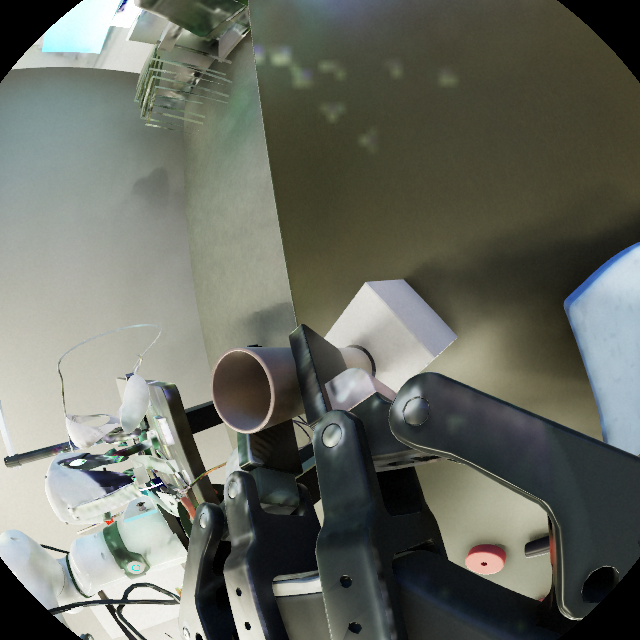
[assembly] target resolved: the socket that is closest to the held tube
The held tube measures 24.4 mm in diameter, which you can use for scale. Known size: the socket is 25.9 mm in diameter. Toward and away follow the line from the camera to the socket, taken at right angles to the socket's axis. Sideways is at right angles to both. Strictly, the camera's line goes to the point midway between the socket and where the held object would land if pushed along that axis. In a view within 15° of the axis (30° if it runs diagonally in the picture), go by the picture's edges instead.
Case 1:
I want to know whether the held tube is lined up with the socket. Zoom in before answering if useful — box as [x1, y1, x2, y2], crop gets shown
[210, 300, 430, 520]
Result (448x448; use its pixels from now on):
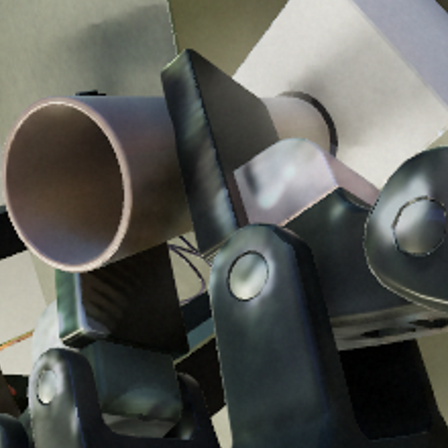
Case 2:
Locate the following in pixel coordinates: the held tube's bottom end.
(287, 141)
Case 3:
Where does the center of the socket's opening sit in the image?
(298, 135)
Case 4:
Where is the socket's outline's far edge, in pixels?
(267, 150)
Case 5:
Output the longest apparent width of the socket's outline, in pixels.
92
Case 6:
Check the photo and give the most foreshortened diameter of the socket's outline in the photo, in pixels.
72
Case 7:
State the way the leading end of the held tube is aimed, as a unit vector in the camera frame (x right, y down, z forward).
[0.44, 0.09, 0.89]
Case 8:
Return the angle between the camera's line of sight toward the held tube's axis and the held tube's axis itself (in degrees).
20
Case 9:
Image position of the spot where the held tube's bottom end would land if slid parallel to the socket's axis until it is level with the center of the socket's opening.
(297, 136)
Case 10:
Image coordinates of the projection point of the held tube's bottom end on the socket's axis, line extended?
(287, 140)
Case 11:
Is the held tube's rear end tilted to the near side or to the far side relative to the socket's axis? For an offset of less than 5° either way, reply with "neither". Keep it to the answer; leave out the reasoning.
Near side
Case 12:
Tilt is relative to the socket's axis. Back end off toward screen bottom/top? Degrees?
Toward screen top, 5°
